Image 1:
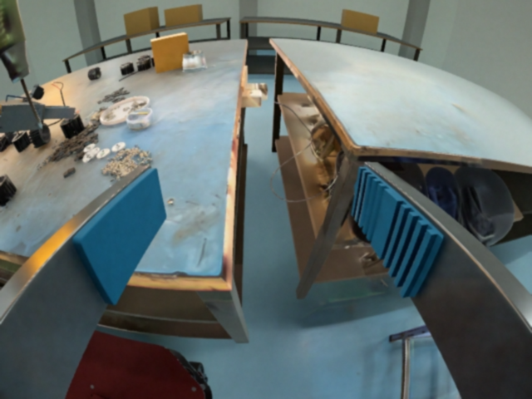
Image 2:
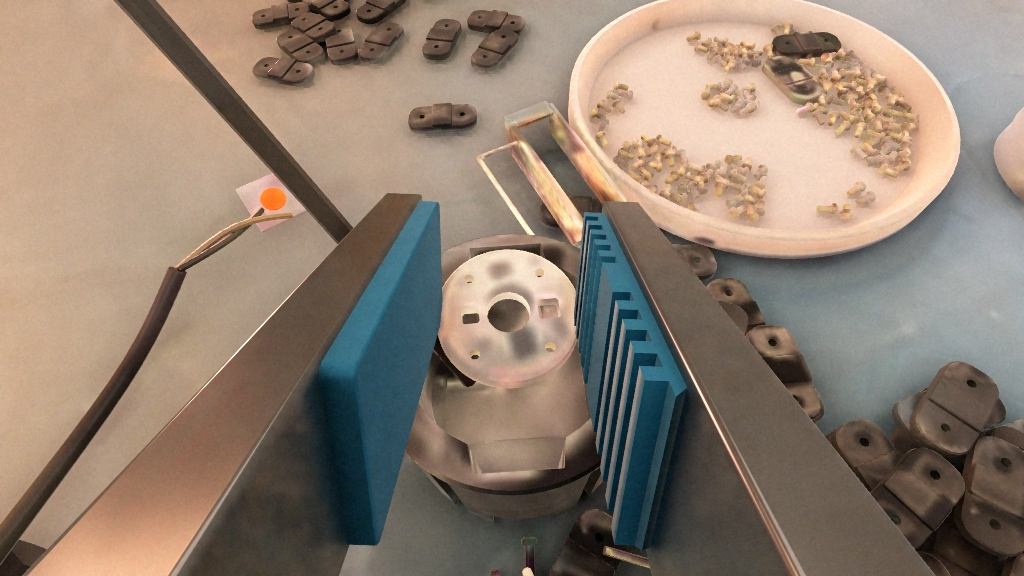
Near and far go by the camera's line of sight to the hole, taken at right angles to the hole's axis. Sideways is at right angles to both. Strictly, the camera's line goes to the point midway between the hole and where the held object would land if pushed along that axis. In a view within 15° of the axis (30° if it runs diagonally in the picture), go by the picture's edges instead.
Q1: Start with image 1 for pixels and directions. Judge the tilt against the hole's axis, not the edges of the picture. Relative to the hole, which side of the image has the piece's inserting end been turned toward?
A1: Right
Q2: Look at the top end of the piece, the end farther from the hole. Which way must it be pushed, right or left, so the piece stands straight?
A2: Right
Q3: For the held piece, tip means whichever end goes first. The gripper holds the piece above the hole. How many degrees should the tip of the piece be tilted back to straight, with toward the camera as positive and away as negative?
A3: +5°
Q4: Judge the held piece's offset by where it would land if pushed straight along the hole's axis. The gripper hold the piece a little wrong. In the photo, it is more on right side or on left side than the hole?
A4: Right side
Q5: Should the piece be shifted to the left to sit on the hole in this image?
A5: Yes
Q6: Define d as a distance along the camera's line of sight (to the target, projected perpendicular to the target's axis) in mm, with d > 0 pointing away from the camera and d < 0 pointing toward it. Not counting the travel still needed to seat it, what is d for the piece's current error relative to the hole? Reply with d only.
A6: 2
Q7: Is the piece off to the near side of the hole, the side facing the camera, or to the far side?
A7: far
